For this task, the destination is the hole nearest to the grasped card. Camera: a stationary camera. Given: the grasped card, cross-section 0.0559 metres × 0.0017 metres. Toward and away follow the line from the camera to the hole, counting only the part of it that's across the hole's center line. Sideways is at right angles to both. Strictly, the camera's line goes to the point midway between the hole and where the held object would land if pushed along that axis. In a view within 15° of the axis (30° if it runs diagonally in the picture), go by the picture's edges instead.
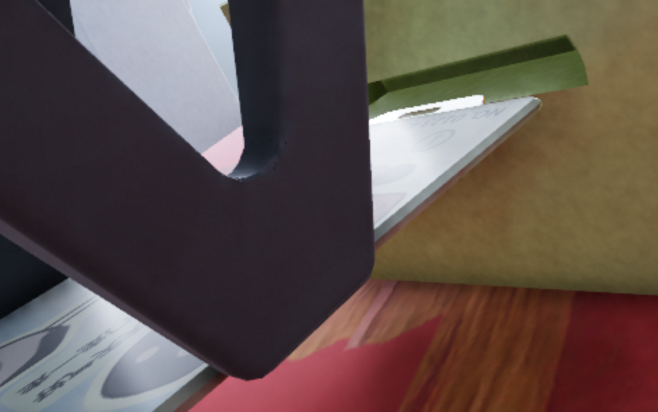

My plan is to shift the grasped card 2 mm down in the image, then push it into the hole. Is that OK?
No. That move goes the wrong way. Move the grasped card 2 mm up in the image. Then push it straight in.
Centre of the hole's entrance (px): (426, 91)
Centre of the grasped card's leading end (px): (433, 105)
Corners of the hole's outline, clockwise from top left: (310, 97), (571, 33), (592, 84), (328, 132)
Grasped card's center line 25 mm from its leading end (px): (320, 182)
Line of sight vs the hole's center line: 49°

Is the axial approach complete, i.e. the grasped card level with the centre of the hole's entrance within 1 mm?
Yes
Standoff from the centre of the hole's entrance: 0 mm
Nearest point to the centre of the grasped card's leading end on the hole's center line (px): (425, 92)
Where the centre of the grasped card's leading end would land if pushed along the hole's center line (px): (434, 104)
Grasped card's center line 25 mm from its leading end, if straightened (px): (322, 188)
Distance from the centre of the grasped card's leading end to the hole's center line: 2 mm
